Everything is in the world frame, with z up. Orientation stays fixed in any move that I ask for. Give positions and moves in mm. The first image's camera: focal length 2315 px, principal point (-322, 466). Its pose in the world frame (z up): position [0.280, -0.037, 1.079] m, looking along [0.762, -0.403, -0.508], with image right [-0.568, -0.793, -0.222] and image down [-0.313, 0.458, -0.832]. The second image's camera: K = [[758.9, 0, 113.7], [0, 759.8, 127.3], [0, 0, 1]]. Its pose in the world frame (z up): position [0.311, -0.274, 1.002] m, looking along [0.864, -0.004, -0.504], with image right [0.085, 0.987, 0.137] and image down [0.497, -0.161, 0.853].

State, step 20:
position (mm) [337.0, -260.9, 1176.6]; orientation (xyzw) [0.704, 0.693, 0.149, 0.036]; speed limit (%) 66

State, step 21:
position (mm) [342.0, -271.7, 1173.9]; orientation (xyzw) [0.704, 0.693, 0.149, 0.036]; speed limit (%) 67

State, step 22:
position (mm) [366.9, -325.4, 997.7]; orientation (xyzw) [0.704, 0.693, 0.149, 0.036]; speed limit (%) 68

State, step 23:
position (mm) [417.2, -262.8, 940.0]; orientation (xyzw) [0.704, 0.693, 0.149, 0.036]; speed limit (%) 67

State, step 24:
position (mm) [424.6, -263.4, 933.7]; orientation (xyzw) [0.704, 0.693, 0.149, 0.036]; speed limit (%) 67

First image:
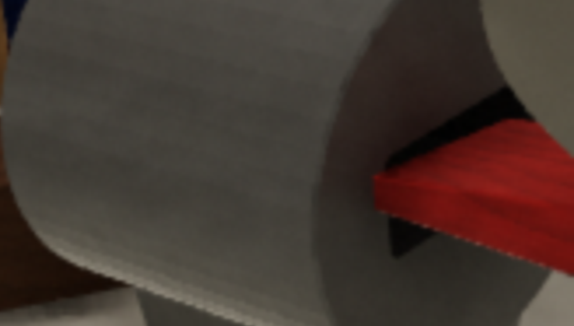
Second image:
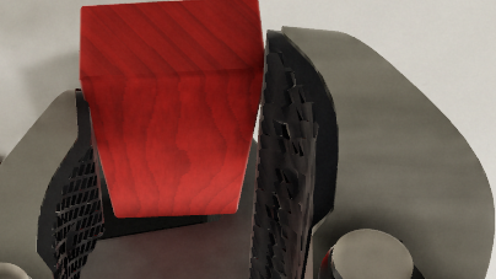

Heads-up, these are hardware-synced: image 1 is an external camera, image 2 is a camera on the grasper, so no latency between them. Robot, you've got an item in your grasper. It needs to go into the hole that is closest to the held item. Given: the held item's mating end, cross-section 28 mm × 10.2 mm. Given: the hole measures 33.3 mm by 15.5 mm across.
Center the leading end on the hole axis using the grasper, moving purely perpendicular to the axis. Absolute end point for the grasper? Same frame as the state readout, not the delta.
[424.6, -270.0, 930.9]
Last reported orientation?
[0.704, 0.693, 0.149, 0.036]
